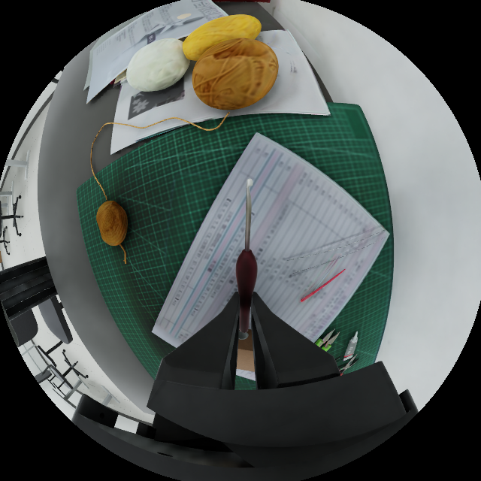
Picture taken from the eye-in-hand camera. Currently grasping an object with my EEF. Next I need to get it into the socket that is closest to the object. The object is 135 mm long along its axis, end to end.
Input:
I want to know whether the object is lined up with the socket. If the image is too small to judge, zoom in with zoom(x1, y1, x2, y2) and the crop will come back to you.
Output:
zoom(190, 270, 290, 370)
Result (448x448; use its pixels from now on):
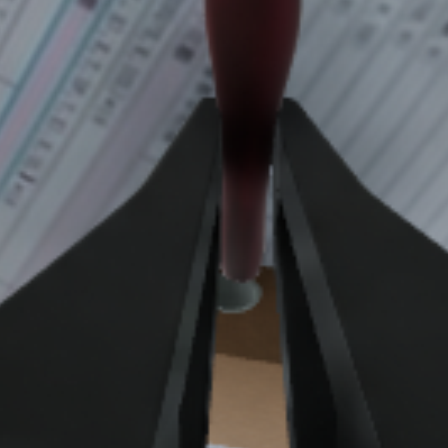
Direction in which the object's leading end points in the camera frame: [0.00, 0.79, 0.61]

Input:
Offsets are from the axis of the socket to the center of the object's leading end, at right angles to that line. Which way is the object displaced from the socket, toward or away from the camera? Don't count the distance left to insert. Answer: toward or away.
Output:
away
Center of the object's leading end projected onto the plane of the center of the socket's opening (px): (240, 284)

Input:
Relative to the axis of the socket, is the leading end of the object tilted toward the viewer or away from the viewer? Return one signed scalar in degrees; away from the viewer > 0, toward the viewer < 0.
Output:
12.1

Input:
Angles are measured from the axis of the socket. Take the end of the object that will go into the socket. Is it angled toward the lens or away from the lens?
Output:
Away from the lens
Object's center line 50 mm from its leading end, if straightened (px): (245, 103)
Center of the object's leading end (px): (240, 273)
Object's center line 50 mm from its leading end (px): (246, 154)
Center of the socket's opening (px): (230, 292)
